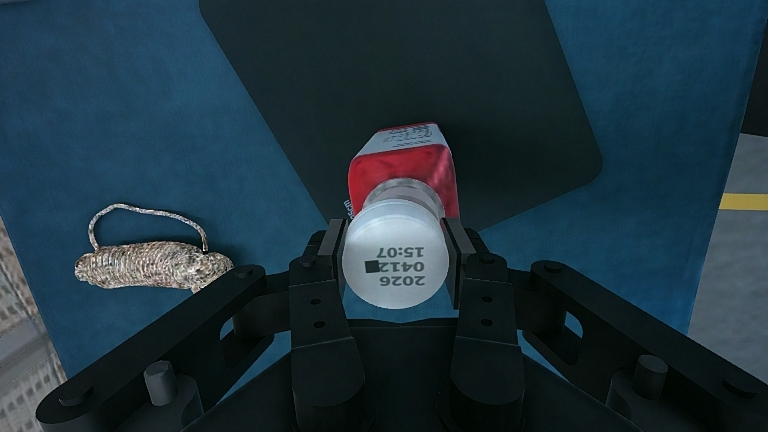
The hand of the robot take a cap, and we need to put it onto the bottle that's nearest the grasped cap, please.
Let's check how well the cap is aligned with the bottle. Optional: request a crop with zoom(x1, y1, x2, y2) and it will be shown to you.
zoom(290, 160, 460, 330)
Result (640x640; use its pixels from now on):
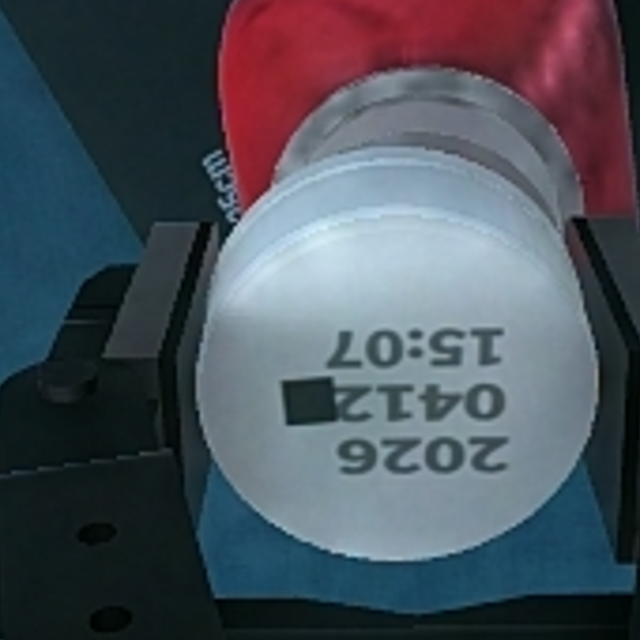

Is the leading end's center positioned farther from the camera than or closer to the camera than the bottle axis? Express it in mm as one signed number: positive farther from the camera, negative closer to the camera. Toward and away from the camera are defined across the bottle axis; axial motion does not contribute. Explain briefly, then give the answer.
Leading end at (393, 320), bottle at (419, 272)
Gap along the axis ≈ 12.2 mm
Pushed straight on, it lands at (400, 278)
Its miss has a component of 8.8 px farther from the camera
Scale that way ≈ 7.99 px/mm
Offset = 8.8 / 7.99 = 1.1 mm
Answer: +1.1

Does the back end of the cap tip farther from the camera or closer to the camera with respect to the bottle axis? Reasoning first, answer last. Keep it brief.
If it were straight, the cap would be seen about 24° from end-on
It's seen about 27° from end-on
Its back end leans 27 - 24 = 3° farther from the camera, so its leading end points closer to the camera
Answer: farther

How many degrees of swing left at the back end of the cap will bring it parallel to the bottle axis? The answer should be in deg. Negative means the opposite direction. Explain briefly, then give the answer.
Leading end at (393, 320)
10 mm back along its center line: (395, 365)
If it were straight, that would be at (386, 359)
The difference has a component of 9.7 px right
At about 9.86 px/mm, that's 9.7 / 9.86 = 1.0 mm
Its back end leans asin(1.0 / 10) = 6° that way, so its leading end points left
Answer: +6

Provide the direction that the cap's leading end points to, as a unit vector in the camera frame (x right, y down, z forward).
[0.00, -0.38, 0.92]

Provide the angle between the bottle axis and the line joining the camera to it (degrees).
22
